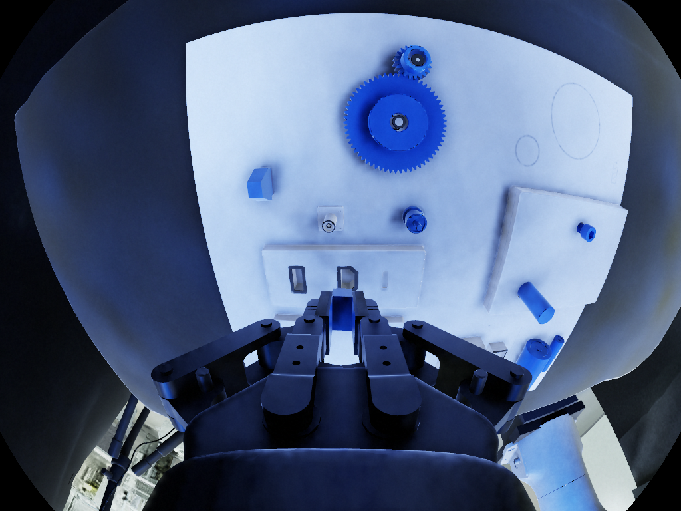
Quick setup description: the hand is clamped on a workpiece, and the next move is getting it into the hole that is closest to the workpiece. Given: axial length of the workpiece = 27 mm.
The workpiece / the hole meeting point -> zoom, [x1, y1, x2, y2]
[290, 260, 400, 370]
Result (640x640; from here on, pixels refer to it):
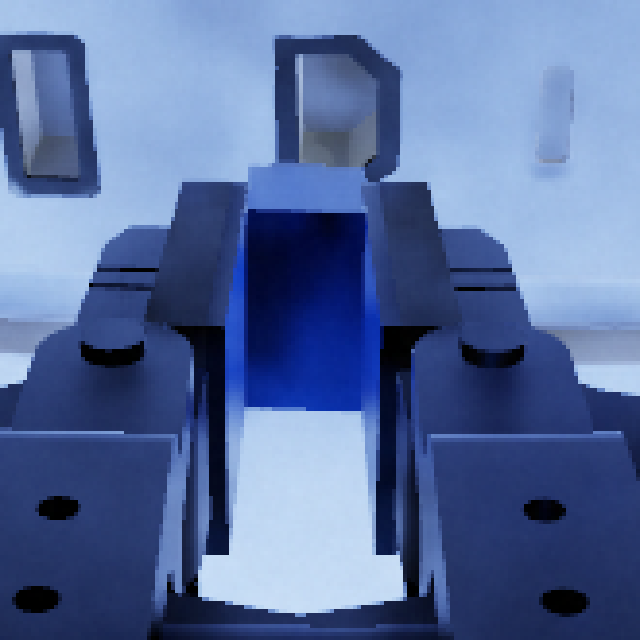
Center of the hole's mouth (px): [336, 120]
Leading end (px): [302, 232]
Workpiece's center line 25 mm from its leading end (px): [303, 306]
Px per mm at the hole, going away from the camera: 6.8
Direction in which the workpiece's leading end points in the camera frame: [0.00, -0.13, 0.99]
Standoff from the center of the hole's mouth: 19.9 mm
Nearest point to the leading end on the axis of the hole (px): [330, 213]
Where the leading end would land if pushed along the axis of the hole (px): [310, 137]
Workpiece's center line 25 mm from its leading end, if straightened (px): [291, 377]
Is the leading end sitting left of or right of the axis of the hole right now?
Left
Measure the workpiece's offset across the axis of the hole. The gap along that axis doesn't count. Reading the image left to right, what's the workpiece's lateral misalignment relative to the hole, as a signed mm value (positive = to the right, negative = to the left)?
-3.0 mm
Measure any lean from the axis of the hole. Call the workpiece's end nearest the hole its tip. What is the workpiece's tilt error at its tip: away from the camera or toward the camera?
The tip is off by 20° away from the camera.
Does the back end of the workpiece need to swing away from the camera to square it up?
Yes
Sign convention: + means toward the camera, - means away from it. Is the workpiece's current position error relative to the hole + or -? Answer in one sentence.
The error is -.
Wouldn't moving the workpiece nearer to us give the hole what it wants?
Yes
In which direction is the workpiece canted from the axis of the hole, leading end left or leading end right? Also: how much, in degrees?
Left, 2°
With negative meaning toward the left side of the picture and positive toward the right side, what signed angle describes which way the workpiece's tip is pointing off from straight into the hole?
-2°
